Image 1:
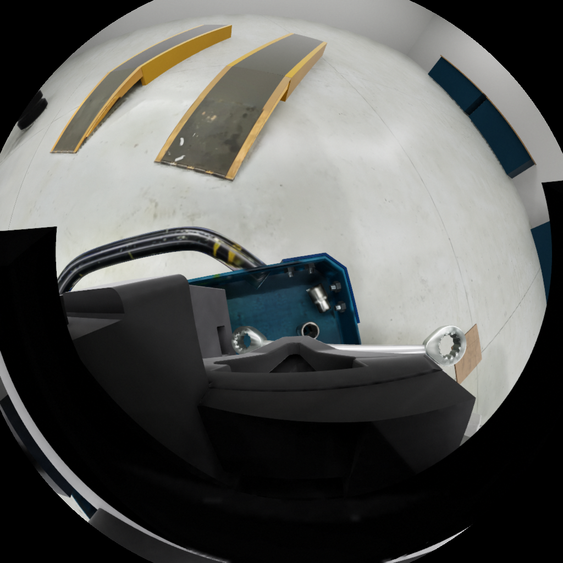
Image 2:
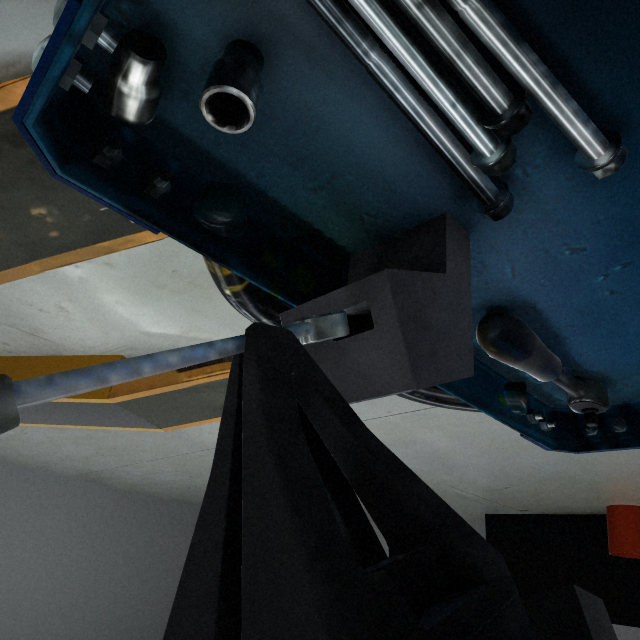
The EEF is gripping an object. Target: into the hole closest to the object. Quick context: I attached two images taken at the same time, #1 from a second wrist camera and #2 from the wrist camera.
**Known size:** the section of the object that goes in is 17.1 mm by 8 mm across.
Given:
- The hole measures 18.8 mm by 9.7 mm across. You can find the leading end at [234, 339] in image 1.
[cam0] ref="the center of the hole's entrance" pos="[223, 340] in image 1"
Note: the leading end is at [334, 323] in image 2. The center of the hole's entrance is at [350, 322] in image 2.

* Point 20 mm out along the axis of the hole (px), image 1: [252, 337]
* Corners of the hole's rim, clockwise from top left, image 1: [216, 326], [224, 325], [230, 353], [222, 357]
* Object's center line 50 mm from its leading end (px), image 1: [316, 346]
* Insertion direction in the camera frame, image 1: [-0.94, 0.22, 0.25]
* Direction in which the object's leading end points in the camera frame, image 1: [-0.92, 0.04, 0.40]
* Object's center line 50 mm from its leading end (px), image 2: [237, 346]
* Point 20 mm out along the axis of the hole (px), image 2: [310, 323]
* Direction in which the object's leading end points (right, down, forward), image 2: [0.49, -0.10, 0.86]
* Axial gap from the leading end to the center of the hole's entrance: 8.4 mm
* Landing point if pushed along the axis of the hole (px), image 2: [349, 323]
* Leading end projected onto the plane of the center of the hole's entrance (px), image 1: [223, 340]
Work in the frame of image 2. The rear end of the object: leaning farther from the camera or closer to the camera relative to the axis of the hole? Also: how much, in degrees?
Closer, 12°
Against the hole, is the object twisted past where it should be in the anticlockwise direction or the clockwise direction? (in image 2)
clockwise
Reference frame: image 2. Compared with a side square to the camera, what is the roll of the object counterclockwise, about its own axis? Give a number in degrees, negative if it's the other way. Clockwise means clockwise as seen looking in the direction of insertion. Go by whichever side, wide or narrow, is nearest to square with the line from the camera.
-3
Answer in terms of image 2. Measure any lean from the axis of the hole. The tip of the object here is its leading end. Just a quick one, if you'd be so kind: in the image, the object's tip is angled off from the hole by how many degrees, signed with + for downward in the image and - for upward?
-5°
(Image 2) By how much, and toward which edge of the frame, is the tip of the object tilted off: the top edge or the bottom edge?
5° toward the top edge
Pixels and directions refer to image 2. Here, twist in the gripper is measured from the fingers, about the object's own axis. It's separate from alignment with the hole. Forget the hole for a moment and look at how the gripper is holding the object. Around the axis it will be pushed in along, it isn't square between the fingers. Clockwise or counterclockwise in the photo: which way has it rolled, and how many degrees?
clockwise, 20 degrees
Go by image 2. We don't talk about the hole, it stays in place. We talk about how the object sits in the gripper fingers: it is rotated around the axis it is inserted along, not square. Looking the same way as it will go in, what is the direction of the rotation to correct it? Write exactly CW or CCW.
CCW
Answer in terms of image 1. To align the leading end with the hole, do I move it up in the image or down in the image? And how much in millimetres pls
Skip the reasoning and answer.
Down, 0.2 mm
